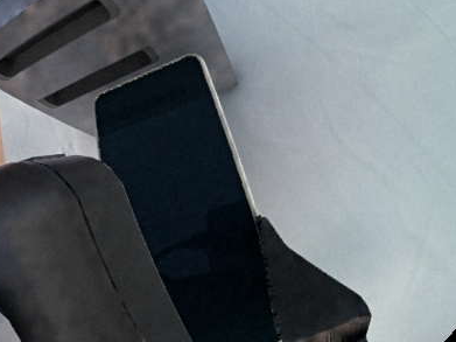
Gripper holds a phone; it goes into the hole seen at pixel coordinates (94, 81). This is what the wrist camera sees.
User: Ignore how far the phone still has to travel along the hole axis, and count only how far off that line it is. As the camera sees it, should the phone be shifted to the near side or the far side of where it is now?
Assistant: the far side
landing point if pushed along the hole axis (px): (142, 67)
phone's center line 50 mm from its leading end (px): (160, 149)
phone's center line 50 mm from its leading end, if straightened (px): (161, 149)
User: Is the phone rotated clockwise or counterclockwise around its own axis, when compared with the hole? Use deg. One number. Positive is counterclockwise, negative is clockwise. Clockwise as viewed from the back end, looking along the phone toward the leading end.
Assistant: -1
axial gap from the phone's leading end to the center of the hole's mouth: 7 mm
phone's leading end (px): (144, 76)
